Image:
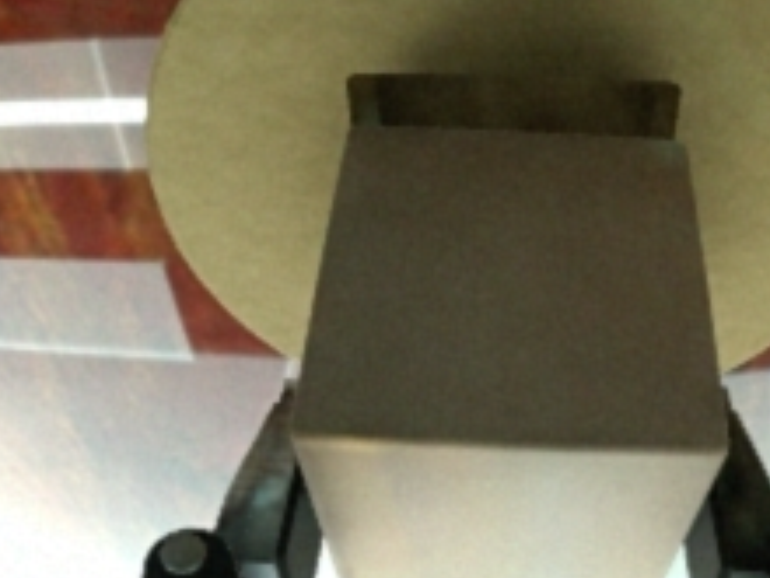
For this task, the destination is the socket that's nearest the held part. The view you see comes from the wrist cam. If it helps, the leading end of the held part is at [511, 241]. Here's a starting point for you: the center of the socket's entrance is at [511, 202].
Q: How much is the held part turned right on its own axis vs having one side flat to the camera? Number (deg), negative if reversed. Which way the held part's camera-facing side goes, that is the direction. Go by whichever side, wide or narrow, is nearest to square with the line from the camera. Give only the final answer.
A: 1
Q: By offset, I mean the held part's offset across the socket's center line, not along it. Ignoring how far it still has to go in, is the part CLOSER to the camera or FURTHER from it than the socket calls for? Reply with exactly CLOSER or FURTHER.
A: FURTHER
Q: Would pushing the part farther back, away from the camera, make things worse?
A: Yes
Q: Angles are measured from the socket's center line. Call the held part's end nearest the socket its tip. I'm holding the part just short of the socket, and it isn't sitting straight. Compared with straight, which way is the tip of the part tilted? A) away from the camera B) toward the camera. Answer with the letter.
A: B
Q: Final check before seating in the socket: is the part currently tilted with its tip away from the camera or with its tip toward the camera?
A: It is tilted with its tip 4° toward the camera.
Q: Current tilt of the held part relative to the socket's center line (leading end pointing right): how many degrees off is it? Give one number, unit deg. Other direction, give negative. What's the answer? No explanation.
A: -1
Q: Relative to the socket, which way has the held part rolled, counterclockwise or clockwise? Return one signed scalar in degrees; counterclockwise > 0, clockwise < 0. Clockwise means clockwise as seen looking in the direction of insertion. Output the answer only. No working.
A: -2
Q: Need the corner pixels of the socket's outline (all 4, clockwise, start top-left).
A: [344, 73], [682, 82], [645, 309], [374, 301]
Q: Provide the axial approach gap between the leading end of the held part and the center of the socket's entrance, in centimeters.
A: 0.70 cm
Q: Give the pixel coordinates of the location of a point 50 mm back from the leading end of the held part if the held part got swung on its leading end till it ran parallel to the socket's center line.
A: [501, 471]
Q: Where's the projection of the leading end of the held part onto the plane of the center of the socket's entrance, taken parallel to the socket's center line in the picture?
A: [512, 216]
